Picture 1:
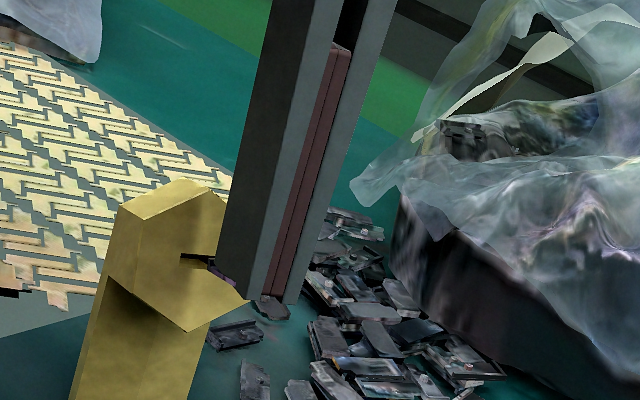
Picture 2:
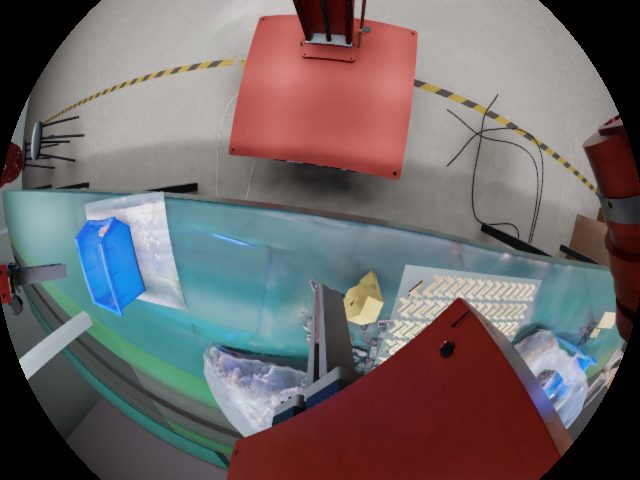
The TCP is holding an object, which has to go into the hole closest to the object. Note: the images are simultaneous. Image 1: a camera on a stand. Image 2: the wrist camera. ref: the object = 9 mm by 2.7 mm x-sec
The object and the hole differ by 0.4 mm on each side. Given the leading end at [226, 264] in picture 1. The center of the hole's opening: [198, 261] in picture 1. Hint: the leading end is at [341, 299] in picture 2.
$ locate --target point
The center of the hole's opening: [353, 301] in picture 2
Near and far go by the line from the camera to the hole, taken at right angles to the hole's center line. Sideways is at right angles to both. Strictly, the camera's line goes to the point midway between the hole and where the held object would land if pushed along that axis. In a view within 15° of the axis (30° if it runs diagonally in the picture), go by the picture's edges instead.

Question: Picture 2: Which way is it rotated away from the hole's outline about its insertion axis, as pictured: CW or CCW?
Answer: CCW
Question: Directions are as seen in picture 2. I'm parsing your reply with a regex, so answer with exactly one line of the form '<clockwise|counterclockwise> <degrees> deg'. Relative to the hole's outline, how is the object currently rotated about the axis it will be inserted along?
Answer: counterclockwise 4 deg
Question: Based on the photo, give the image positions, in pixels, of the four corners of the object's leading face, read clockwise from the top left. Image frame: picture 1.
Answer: [207, 258], [245, 258], [244, 270], [206, 270]
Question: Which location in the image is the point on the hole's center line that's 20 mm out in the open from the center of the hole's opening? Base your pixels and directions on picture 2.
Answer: [336, 294]
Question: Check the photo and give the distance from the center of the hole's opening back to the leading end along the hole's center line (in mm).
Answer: 14.3 mm
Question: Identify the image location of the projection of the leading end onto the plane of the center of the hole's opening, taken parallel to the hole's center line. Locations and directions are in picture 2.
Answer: [354, 304]
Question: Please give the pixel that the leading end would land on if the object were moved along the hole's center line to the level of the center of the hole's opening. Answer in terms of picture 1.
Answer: [203, 251]
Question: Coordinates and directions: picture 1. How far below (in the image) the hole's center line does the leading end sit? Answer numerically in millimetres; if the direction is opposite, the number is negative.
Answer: -2.7
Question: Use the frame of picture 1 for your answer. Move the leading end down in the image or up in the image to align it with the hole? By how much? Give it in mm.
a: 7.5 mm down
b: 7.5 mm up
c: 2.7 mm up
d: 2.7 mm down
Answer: d
